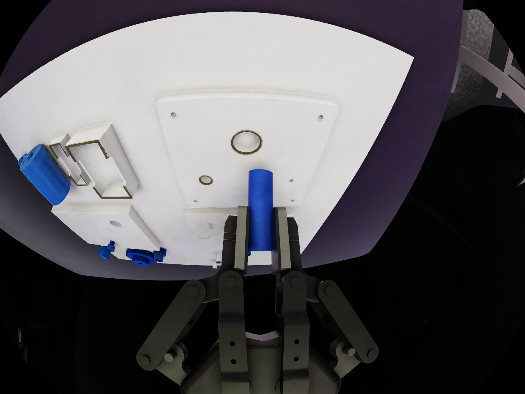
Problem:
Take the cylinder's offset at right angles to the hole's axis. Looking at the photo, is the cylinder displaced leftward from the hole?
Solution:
No

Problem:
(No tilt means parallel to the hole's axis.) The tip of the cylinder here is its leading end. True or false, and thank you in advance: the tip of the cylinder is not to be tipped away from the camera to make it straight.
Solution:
False

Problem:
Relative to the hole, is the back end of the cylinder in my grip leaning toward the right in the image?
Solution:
No

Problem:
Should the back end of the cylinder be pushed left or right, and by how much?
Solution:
Right, 4°

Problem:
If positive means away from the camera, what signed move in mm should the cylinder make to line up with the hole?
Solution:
-10.3 mm

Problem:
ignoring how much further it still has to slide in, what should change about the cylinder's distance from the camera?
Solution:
make it closer
